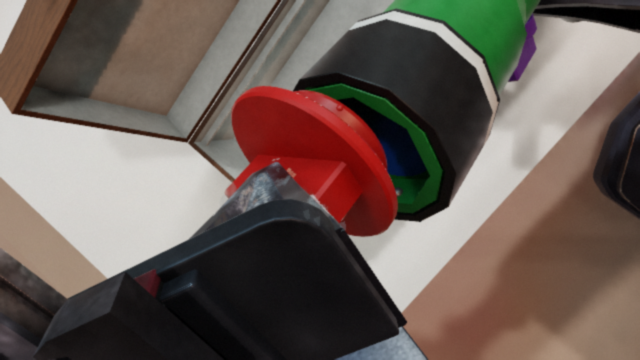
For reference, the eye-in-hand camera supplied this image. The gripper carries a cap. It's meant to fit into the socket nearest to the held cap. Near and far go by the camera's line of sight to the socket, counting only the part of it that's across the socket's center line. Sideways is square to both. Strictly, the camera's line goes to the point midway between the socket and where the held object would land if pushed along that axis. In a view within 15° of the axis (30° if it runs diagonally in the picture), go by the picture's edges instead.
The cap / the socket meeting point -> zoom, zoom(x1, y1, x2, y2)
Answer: zoom(130, 0, 470, 340)
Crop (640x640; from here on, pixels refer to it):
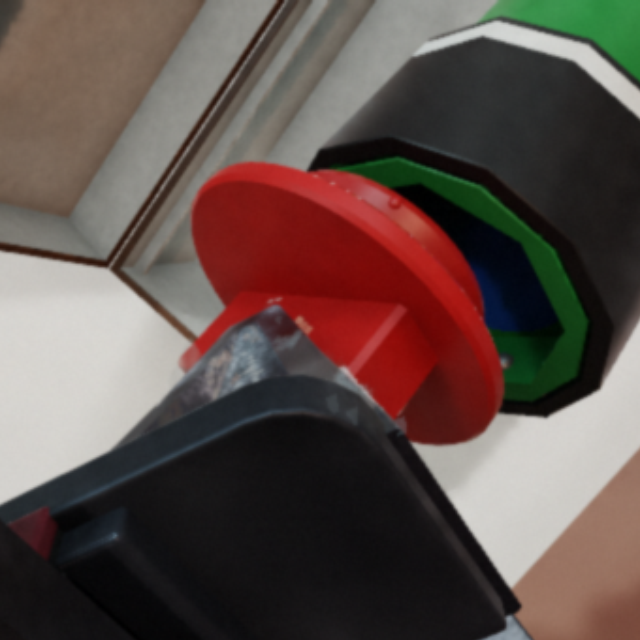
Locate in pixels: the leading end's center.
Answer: (380, 266)
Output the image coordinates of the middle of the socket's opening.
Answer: (437, 291)
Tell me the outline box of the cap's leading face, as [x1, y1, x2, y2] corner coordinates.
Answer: [280, 165, 489, 353]
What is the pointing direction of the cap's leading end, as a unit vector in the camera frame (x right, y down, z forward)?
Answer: [0.57, -0.70, 0.44]
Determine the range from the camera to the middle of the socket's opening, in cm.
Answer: 15.0 cm
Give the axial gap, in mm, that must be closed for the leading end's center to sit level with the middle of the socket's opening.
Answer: 5.0 mm
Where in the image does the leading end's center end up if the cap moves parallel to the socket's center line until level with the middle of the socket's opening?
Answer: (396, 247)
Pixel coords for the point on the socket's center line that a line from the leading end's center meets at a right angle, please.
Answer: (422, 310)
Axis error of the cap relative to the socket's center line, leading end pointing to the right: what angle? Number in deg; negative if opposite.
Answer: 0.3
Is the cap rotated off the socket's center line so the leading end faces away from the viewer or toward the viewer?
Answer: toward
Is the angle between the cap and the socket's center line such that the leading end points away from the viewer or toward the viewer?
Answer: toward
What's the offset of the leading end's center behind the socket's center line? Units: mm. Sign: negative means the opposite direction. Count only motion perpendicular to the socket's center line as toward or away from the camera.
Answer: -2.5
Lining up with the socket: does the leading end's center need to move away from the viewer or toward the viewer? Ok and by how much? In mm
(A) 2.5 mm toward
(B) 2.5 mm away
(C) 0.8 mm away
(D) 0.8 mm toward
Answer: B
